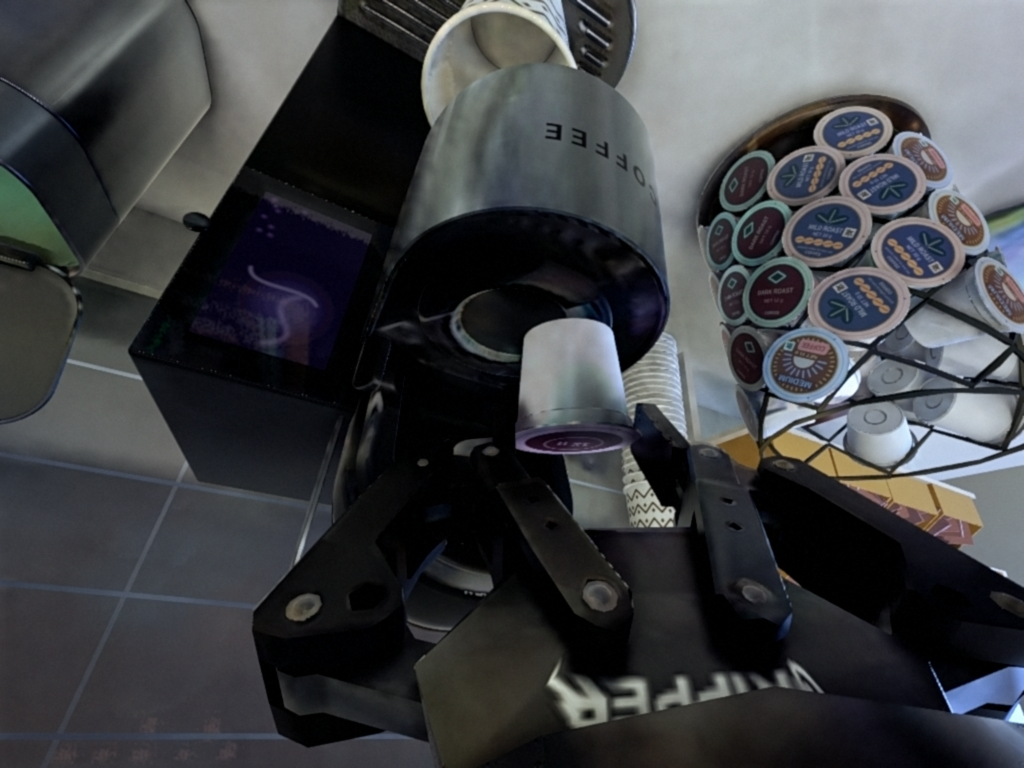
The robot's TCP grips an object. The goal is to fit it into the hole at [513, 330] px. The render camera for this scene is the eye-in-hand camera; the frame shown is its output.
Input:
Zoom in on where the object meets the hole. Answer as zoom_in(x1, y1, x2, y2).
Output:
zoom_in(390, 120, 750, 480)
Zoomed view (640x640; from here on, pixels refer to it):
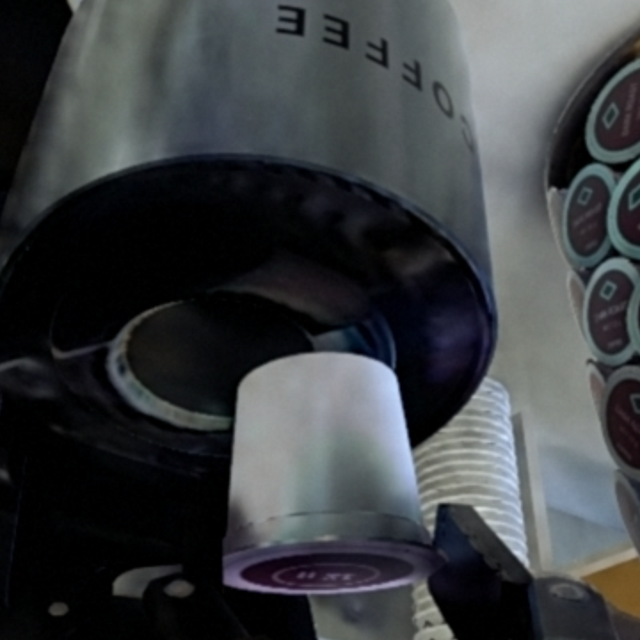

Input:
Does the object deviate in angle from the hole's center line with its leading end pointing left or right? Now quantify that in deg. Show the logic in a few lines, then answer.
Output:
Leading end at (316, 387)
30 mm back along its center line: (323, 509)
If it were straight, that would be at (313, 501)
The difference has a component of 12.0 px right
At about 4.6 px/mm, that's 12.0 / 4.6 = 2.6 mm
Its tail end leans asin(2.6 / 30) = 5° that way, so its leading end points left
Answer: left, 5 deg

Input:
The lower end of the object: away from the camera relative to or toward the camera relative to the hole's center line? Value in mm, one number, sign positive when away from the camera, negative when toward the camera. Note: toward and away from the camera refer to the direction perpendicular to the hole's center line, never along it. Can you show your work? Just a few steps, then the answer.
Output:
Leading end at (316, 387), hole at (219, 375)
Gap along the axis ≈ 7.2 mm
Pushed straight in, it lands at (316, 363)
Its miss has a component of 17.5 px toward the camera
Scale that way ≈ 2.47 px/mm
Offset = 17.5 / 2.47 = 7.1 mm
Answer: -7.1

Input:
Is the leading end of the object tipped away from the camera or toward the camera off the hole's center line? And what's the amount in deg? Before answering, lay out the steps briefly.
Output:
Leading end at (316, 387)
30 mm back along its center line: (323, 509)
If it were straight, that would be at (313, 501)
The difference has a component of 10.2 px away from the camera
At about 2.1 px/mm, that's 10.2 / 2.1 = 4.9 mm
Its tail end leans asin(4.9 / 30) = 9° that way, so its leading end points toward the camera
Answer: toward, 9 deg

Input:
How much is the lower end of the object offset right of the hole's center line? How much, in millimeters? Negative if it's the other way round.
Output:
+23.5

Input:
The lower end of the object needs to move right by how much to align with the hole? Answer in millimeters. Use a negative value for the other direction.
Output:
-23.5

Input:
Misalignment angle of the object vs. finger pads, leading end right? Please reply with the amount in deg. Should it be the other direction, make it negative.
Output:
-1
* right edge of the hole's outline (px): (329, 381)
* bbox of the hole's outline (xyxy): [110, 301, 329, 433]
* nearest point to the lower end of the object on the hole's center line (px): (217, 398)
